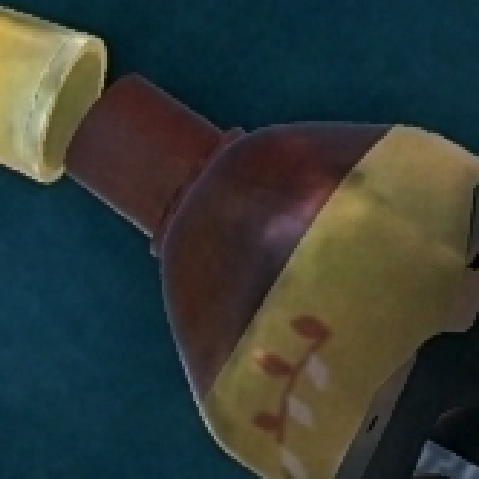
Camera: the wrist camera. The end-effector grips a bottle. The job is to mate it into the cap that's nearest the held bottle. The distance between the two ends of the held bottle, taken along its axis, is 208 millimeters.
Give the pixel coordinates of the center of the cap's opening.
[73, 110]

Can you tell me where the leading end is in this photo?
[104, 125]

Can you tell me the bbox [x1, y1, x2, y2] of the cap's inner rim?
[44, 49, 100, 171]

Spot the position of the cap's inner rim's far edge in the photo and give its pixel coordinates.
[90, 117]

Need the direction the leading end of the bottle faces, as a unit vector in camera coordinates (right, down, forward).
[-0.78, -0.51, 0.36]

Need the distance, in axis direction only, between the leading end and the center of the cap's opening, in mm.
6.0

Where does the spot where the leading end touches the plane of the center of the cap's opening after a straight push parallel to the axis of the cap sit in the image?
[77, 115]

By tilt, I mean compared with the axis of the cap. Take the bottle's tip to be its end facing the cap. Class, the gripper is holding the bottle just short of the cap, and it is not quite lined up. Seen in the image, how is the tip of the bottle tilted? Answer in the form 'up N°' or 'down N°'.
up 14°

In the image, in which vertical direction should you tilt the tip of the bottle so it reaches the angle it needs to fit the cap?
Down

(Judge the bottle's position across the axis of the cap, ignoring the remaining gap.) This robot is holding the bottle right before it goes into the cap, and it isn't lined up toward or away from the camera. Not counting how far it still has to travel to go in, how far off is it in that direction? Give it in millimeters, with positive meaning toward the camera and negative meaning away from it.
-3.4 mm

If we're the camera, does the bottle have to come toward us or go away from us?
toward us

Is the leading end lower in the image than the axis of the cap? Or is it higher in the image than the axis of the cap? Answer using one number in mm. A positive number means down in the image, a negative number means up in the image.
0.6

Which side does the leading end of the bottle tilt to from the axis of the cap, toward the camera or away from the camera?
away

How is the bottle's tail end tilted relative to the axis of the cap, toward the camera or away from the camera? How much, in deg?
6° toward
